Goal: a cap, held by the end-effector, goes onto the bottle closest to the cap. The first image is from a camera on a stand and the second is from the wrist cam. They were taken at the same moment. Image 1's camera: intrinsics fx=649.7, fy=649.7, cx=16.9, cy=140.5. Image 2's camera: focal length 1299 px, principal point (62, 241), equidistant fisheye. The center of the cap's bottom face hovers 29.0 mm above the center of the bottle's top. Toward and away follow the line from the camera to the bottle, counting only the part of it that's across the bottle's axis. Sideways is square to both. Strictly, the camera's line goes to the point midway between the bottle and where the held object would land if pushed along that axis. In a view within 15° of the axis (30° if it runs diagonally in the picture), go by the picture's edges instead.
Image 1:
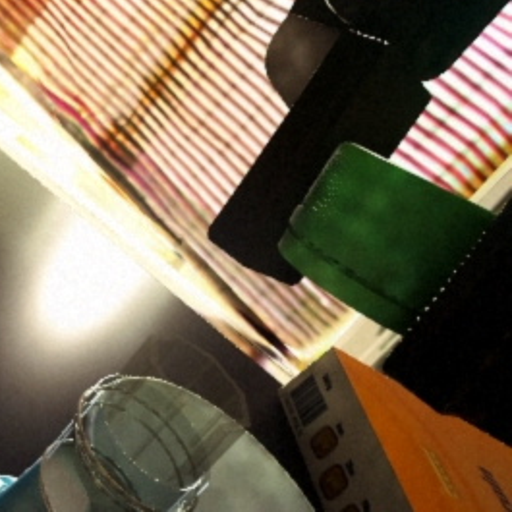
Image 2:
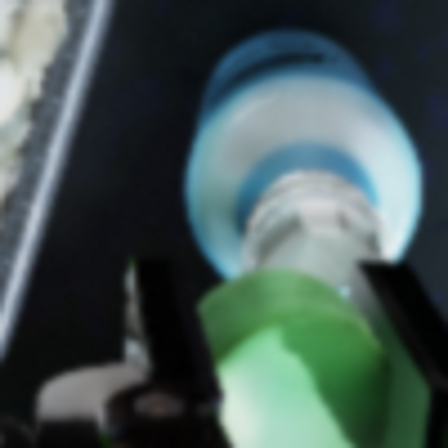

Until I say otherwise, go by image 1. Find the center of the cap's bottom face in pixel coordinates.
(358, 293)
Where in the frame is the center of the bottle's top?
(199, 378)
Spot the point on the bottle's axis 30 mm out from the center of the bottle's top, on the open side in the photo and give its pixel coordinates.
(316, 247)
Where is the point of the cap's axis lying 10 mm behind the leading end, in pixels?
(397, 235)
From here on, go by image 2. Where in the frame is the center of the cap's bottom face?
(270, 357)
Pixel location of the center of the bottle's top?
(322, 290)
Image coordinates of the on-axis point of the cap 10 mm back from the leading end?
(284, 386)
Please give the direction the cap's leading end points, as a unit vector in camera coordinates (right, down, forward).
[-0.03, -0.27, 0.96]
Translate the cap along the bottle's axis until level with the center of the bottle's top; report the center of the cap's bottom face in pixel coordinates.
(267, 292)
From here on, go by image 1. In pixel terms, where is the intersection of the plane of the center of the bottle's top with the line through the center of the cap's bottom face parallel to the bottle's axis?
(234, 422)
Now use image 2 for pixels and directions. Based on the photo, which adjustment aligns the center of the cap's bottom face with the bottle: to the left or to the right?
Right
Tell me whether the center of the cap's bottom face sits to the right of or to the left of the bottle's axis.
Left
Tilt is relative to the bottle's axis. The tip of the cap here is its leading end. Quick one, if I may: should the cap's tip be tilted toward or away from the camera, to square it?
Away
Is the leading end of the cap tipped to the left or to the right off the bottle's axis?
Left
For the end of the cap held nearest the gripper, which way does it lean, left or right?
right
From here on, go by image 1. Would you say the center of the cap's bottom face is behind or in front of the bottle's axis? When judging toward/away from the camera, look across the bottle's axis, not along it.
In front
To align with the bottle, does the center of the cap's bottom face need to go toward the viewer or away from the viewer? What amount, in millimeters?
Away, 2.3 mm
